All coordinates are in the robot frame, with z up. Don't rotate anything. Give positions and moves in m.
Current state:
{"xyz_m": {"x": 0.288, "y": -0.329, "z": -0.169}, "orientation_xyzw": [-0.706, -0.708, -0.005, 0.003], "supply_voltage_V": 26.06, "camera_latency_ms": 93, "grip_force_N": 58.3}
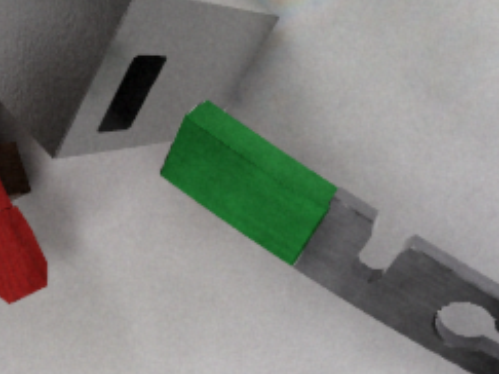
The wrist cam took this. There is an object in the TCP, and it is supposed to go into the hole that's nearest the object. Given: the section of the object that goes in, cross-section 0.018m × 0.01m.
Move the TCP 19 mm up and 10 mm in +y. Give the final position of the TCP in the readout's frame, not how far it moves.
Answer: {"x": 0.288, "y": -0.319, "z": -0.150}
